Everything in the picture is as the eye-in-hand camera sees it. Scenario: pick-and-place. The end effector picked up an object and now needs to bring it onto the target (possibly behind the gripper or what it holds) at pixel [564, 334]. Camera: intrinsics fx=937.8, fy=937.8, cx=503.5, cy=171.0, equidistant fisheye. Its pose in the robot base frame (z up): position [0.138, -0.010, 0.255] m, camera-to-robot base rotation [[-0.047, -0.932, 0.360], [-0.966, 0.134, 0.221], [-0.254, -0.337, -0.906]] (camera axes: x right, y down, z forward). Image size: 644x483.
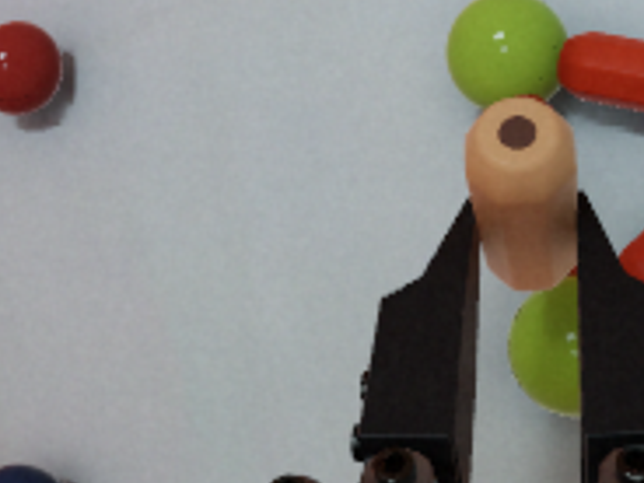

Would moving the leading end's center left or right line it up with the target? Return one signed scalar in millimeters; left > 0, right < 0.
-5.4
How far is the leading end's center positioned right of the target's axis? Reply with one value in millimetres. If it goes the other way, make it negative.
-5.4
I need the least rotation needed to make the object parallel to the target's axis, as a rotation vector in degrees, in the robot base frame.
[-11, -7, 0]
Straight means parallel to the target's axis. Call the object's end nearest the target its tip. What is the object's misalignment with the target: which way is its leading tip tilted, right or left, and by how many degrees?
Left, 10 degrees
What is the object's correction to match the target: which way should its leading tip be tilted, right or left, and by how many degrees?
Right, 10 degrees
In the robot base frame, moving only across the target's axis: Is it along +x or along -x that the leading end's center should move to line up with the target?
-x
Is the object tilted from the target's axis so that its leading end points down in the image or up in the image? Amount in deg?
Down, 8 deg
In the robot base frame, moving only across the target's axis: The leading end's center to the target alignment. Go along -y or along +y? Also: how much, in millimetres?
-y, 5.1 mm
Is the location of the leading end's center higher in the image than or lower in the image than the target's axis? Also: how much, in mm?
Higher, 6.2 mm
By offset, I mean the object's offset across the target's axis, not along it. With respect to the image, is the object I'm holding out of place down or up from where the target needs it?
up
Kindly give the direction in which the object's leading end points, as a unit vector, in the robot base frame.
[-0.12, 0.18, -0.97]
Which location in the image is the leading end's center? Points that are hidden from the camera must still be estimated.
[538, 305]
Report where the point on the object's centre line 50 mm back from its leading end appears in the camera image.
[526, 210]
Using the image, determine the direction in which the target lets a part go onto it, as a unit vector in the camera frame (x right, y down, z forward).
[0.25, 0.34, 0.91]
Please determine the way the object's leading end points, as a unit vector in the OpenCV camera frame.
[0.08, 0.47, 0.88]
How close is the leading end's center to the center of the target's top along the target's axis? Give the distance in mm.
Unclear at this size: about 0 to 13 mm. A closer look would settle it.
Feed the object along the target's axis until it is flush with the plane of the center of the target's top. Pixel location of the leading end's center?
[541, 308]
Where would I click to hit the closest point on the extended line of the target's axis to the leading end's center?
[562, 331]
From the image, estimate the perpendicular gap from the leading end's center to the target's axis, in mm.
8.2 mm
